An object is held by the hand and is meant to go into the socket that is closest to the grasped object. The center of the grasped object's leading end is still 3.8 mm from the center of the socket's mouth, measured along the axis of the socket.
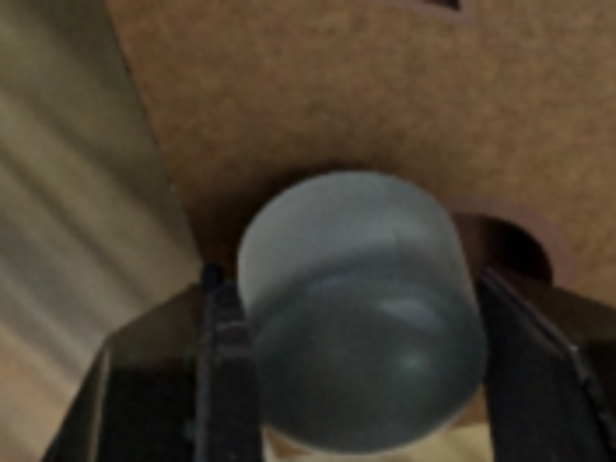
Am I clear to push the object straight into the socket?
Not yet. Swing the object's back end 7° away from the camera, pivoting on its leading end. Shift the object 9.2 mm right and 10.9 mm away from the camera. Then guide it straight in.
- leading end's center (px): [349, 262]
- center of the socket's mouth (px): [446, 296]
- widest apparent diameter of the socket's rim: 219 px
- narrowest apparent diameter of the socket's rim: 151 px
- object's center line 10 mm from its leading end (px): [358, 328]
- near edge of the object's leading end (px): [331, 170]
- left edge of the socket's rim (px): [337, 314]
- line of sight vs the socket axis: 47°
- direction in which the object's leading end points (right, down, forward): [0.02, -0.53, 0.85]
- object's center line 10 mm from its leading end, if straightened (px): [357, 338]
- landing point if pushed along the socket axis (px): [346, 237]
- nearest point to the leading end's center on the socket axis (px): [451, 322]
